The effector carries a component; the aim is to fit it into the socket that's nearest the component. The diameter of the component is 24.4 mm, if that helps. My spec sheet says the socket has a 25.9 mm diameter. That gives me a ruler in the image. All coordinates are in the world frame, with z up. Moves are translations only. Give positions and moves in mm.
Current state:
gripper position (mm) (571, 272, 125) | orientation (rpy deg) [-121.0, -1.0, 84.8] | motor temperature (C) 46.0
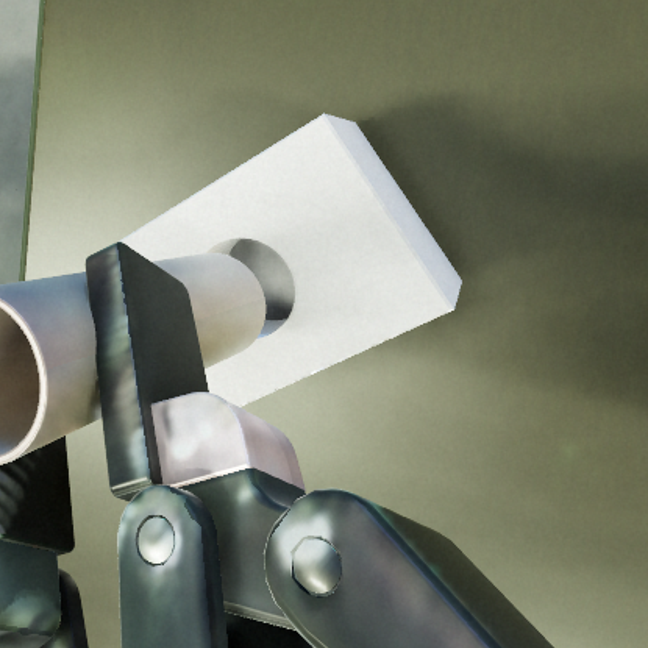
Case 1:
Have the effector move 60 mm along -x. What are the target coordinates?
(511, 272, 125)
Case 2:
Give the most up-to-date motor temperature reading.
46.0 C
